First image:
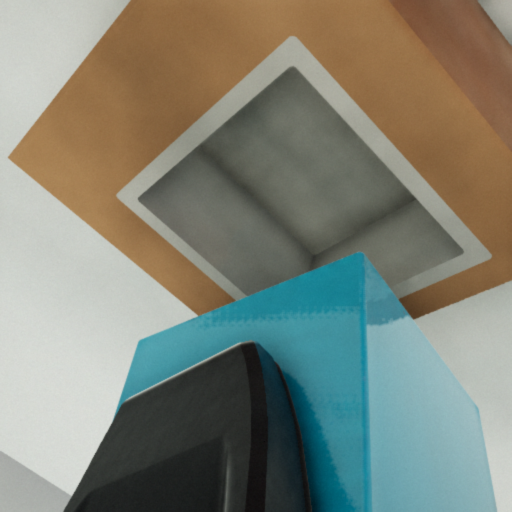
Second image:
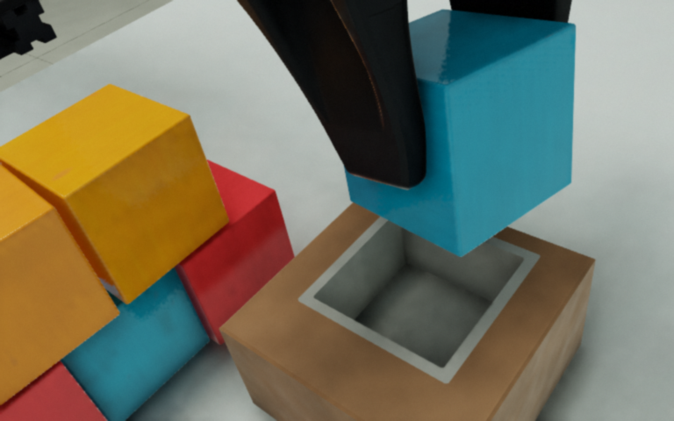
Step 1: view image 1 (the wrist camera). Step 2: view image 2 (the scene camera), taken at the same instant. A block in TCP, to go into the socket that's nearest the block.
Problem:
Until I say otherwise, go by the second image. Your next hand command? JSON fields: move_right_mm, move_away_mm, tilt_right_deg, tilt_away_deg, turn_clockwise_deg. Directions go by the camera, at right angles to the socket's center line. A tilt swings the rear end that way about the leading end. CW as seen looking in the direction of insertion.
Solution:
{"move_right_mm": -11.4, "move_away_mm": -10.3, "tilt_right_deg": 2, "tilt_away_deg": -10, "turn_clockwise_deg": -12}
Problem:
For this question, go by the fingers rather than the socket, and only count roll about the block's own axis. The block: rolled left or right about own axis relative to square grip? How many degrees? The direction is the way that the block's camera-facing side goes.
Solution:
Left, 2.2°
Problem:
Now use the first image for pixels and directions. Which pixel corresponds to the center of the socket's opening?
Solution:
(290, 224)
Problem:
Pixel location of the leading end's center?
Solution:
(310, 373)
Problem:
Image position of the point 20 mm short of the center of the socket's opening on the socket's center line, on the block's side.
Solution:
(258, 309)
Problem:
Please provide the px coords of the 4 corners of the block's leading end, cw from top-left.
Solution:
(137, 338), (362, 247), (479, 406), (275, 456)
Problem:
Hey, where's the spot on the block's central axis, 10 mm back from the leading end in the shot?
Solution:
(307, 429)
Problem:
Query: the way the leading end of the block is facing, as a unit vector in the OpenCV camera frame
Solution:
[0.11, -0.68, 0.73]
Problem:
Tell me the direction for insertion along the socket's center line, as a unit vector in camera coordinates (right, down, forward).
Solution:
[0.28, -0.66, 0.70]
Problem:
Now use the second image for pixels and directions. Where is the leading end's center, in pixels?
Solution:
(457, 193)
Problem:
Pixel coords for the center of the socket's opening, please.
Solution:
(418, 277)
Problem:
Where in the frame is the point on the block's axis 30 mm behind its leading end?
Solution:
(447, 80)
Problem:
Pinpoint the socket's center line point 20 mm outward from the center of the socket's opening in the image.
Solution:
(412, 223)
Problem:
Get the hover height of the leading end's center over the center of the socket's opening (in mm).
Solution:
20 mm
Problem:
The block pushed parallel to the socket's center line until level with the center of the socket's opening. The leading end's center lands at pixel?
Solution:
(459, 247)
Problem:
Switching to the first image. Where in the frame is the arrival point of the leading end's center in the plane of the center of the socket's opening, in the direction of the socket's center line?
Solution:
(333, 286)
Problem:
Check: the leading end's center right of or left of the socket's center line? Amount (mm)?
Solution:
Right, 10 mm
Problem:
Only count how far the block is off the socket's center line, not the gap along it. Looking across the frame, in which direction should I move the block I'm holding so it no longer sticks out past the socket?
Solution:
To the left.
